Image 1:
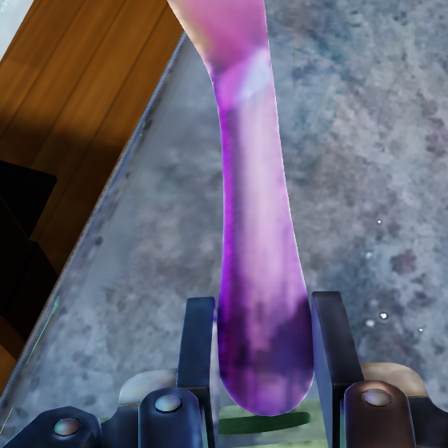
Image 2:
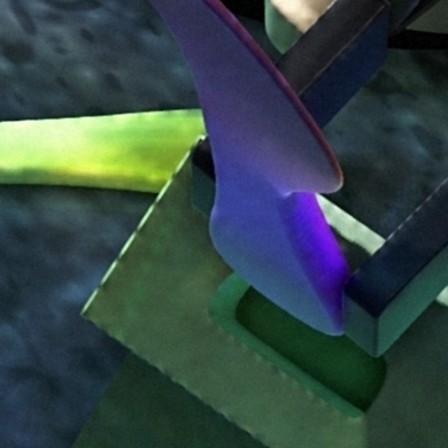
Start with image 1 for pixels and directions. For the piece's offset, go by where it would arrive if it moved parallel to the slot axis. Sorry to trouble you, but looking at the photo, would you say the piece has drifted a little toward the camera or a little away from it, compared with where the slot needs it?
toward

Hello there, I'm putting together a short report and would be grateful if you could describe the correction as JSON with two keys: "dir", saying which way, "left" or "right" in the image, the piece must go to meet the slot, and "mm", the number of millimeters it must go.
{"dir": "left", "mm": 4.6}

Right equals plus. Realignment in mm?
-4.6 mm

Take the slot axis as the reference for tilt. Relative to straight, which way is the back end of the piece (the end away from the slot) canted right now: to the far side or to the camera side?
Camera side

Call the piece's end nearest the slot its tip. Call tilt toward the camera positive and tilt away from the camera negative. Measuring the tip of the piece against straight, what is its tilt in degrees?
-13°

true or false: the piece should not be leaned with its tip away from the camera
true
